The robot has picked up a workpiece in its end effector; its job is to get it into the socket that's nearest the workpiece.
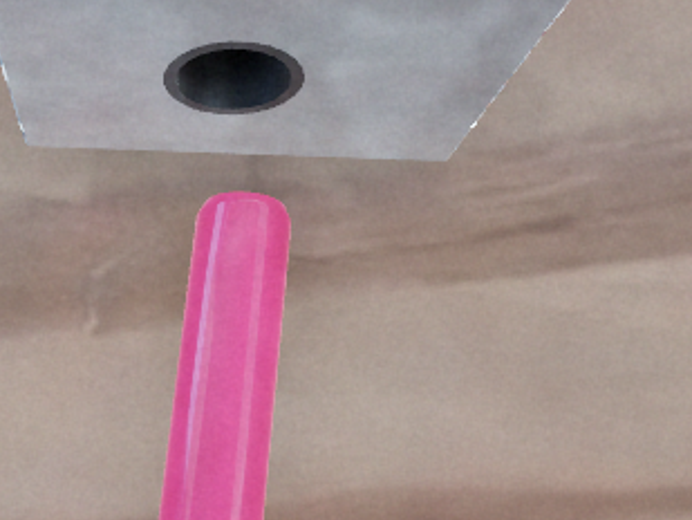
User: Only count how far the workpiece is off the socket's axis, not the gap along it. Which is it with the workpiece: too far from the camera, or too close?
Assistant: Too close to the camera, 0.8 mm.
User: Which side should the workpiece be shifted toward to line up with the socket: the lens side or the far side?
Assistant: the far side
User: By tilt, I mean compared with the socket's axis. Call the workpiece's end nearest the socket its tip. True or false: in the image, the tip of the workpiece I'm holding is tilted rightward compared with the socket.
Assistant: True
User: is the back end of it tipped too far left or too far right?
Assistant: left
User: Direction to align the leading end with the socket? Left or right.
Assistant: left
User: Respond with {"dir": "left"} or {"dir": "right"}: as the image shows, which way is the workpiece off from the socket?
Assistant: {"dir": "right"}
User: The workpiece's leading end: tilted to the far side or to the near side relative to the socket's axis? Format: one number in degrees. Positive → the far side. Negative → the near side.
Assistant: -1
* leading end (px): (244, 207)
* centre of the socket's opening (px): (232, 80)
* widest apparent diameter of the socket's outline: 116 px
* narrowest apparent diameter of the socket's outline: 60 px
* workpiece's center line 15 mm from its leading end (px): (228, 351)
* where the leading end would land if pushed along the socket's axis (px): (251, 76)
